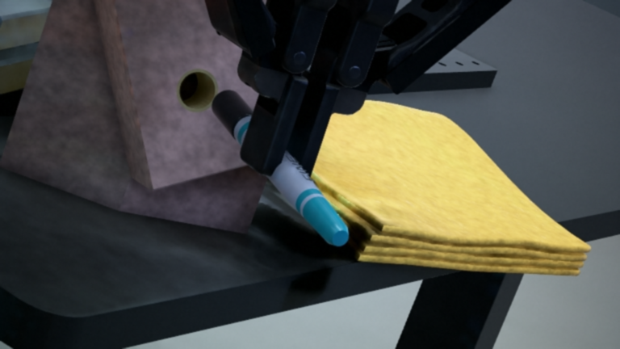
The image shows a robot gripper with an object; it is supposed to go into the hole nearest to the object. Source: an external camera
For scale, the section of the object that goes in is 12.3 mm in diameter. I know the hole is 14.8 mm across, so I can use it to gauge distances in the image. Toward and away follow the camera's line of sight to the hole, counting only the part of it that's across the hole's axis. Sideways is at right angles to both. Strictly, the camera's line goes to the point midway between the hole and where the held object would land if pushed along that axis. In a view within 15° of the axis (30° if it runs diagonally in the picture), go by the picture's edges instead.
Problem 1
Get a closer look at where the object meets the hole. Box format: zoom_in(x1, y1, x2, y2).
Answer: zoom_in(130, 40, 250, 160)
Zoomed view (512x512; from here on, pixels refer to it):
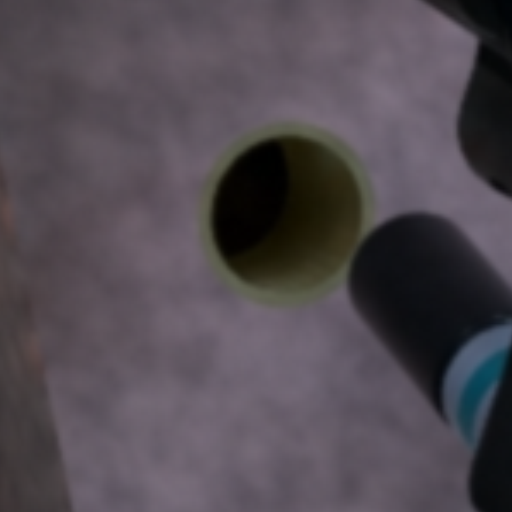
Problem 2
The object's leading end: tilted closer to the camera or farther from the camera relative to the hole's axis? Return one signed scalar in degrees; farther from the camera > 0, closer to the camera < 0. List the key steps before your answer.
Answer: Leading end at [405, 267]
20 mm back along its center line: [482, 358]
If it were straight, that would be at [476, 299]
The difference has a component of 31.4 px farther from the camera
At about 10.55 px/mm, that's 31.4 / 10.55 = 3.0 mm
Its rear end leans asin(3.0 / 20) = 9° that way, so its leading end points closer to the camera
Answer: -9
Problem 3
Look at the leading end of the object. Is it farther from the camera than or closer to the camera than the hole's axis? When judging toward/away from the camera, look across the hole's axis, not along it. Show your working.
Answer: Leading end at [405, 267], hole at [287, 214]
Gap along the axis ≈ 22.0 mm
Pushed straight in, it lands at [331, 234]
Its miss has a component of 48.6 px farther from the camera
Scale that way ≈ 10.13 px/mm
Offset = 48.6 / 10.13 = 4.8 mm
Answer: Farther
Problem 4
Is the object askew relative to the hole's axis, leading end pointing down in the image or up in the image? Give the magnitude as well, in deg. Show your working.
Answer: Leading end at [405, 267]
20 mm back along its center line: [482, 358]
If it were straight, that would be at [476, 299]
The difference has a component of 51.8 px down in the image
At about 11.33 px/mm, that's 51.8 / 11.33 = 4.6 mm
Its rear end leans asin(4.6 / 20) = 13° that way, so its leading end points up in the image
Answer: Up, 13°
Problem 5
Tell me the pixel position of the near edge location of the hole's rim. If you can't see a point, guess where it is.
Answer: [217, 184]
